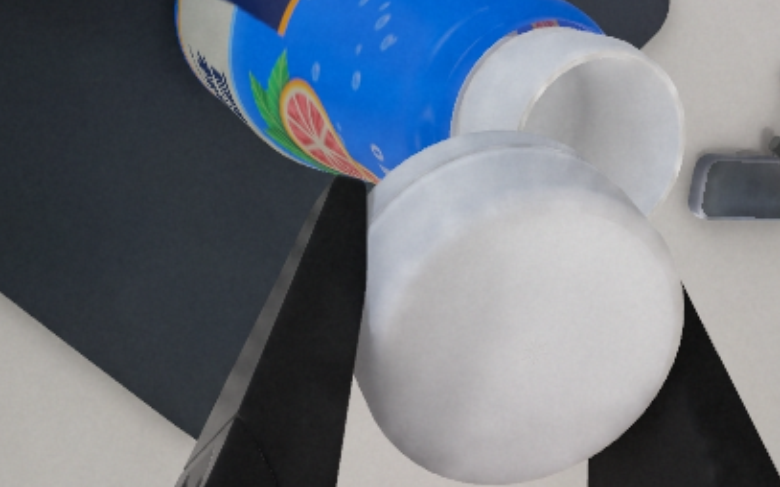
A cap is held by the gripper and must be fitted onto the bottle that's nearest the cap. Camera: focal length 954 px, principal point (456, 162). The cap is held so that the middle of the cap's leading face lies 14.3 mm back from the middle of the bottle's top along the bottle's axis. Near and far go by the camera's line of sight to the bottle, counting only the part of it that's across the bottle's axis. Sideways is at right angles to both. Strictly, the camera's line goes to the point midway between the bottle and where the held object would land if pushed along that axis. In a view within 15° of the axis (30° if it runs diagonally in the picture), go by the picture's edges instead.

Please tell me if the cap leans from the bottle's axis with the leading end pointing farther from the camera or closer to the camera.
Farther
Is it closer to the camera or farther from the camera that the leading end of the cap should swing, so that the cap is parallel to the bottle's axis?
Closer
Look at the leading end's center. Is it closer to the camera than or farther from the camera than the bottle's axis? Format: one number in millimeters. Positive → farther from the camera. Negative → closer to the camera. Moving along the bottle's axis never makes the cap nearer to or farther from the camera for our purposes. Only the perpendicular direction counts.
-17
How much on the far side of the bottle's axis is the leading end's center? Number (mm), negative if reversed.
-17
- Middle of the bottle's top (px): (600, 150)
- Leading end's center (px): (482, 270)
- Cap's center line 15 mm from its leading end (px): (519, 328)
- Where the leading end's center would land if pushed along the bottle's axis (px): (439, 237)
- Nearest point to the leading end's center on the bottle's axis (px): (655, 173)
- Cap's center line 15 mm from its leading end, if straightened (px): (536, 313)
